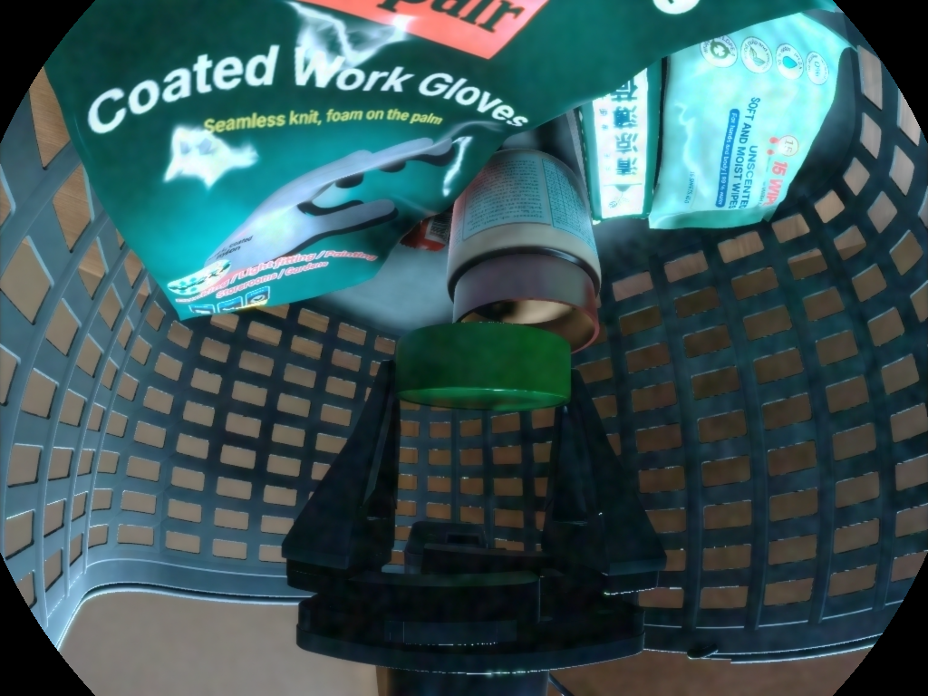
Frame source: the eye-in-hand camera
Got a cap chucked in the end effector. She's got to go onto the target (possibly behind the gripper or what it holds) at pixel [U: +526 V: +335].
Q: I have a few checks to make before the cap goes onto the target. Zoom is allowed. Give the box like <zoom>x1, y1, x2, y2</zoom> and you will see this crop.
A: <zoom>270, 100, 660, 490</zoom>
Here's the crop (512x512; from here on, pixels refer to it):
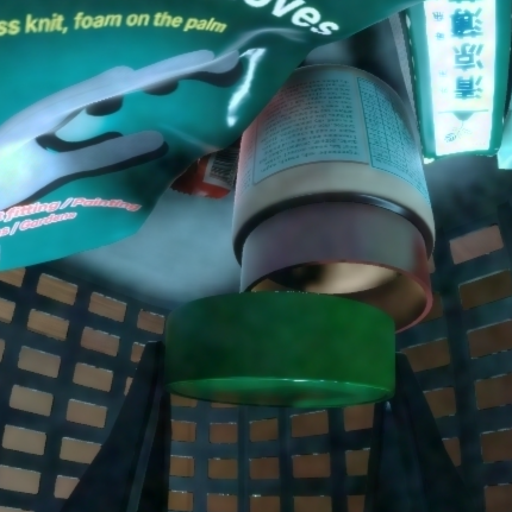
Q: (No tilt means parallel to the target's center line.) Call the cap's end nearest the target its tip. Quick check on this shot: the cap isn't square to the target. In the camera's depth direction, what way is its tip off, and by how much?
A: Toward the camera, 7°
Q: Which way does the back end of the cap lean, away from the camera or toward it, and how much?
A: Away from the camera, 7 degrees.
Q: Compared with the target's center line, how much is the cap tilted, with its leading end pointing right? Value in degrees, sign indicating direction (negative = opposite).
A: 1
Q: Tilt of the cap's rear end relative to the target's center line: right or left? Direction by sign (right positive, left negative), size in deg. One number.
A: -1
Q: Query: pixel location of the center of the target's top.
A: (336, 309)
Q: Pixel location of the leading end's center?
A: (280, 328)
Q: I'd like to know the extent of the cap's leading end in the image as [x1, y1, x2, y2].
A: [168, 290, 394, 352]
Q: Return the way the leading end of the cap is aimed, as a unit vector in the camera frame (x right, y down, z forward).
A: [0.04, -0.96, 0.27]
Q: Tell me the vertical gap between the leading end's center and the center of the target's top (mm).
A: 6.7 mm
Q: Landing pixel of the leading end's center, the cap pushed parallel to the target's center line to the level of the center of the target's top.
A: (281, 308)
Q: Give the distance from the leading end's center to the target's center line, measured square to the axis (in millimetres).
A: 16.7 mm
